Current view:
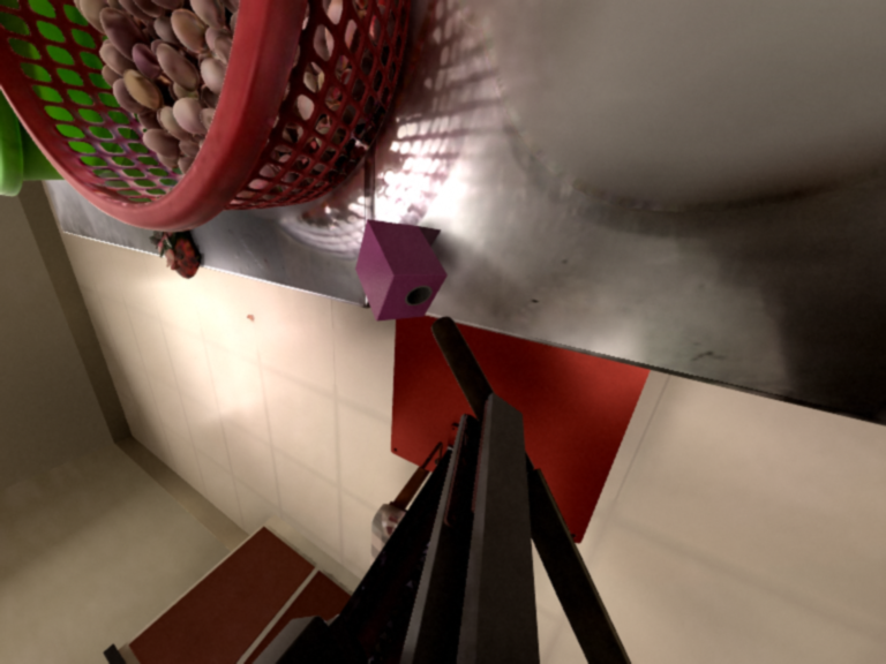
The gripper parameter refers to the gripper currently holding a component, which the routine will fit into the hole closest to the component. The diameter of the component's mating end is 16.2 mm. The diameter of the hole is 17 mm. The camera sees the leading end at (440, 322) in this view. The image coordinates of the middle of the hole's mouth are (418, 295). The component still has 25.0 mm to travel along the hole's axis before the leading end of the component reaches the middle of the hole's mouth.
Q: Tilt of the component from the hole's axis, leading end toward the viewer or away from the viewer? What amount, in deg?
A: 1° away

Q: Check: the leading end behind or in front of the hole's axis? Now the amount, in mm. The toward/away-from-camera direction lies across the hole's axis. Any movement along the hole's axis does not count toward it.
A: 1.9 mm behind

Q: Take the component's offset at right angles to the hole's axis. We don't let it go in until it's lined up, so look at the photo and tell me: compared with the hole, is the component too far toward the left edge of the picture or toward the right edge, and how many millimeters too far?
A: Toward the right edge, 4.9 mm

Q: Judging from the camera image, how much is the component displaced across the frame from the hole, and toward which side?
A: 4.9 mm toward the right

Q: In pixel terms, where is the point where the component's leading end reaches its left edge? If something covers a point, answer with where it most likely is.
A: (430, 327)

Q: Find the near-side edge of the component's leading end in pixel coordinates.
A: (438, 317)

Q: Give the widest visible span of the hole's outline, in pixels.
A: 25

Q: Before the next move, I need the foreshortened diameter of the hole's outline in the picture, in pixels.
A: 14

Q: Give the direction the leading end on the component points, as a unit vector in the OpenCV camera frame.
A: [-0.42, -0.79, 0.44]

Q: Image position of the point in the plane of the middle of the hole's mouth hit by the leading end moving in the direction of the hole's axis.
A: (425, 294)
